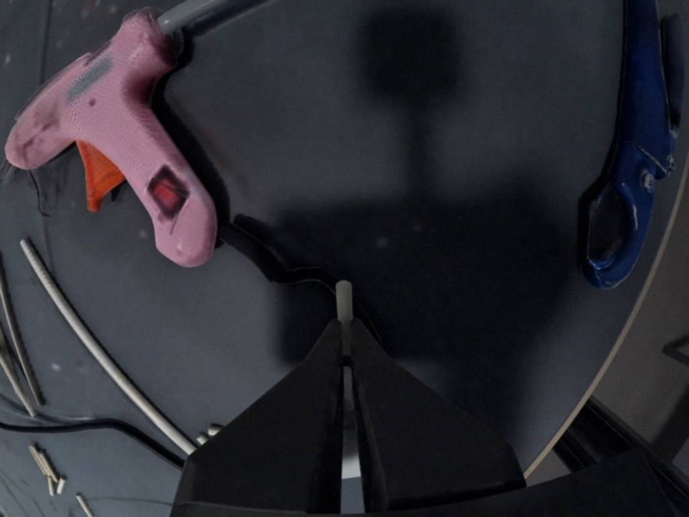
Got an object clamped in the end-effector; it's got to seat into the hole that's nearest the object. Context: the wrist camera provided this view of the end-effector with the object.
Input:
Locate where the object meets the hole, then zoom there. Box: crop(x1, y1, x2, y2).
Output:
crop(250, 260, 430, 440)
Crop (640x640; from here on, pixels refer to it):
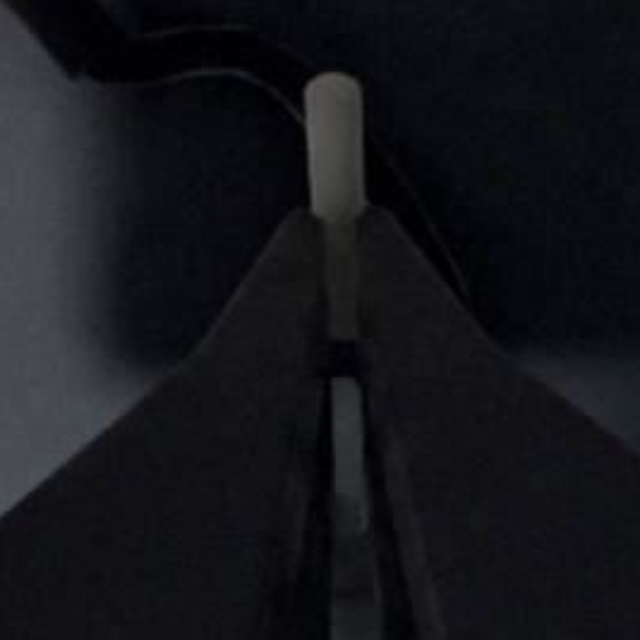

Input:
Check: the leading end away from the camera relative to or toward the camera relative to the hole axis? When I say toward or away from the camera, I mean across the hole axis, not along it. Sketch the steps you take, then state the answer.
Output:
Leading end at (343, 327), hole at (323, 514)
Gap along the axis ≈ 19.5 mm
Pushed straight in, it lands at (324, 495)
Its miss has a component of 18.8 px away from the camera
Scale that way ≈ 5.2 px/mm
Offset = 18.8 / 5.2 = 3.6 mm
Answer: away

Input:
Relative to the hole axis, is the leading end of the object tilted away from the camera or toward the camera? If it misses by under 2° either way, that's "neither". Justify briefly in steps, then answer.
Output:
If it were straight, the object would be seen about 66° from end-on
It's seen about 46° from end-on
Its back end leans 66 - 46 = 20° toward the camera, so its leading end points away from the camera
Answer: away

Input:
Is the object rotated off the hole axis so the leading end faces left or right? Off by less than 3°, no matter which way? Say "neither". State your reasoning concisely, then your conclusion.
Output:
Leading end at (343, 327)
20 mm back along its center line: (336, 161)
If it were straight, that would be at (365, 130)
The difference has a component of 25.0 px left
At about 11.2 px/mm, that's 25.0 / 11.2 = 2.2 mm
Its back end leans asin(2.2 / 20) = 6° that way, so its leading end points right
Answer: right
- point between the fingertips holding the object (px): (340, 259)
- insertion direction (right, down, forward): [-0.10, 0.98, 0.15]
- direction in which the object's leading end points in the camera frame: [0.04, 0.88, 0.47]
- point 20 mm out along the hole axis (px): (344, 339)
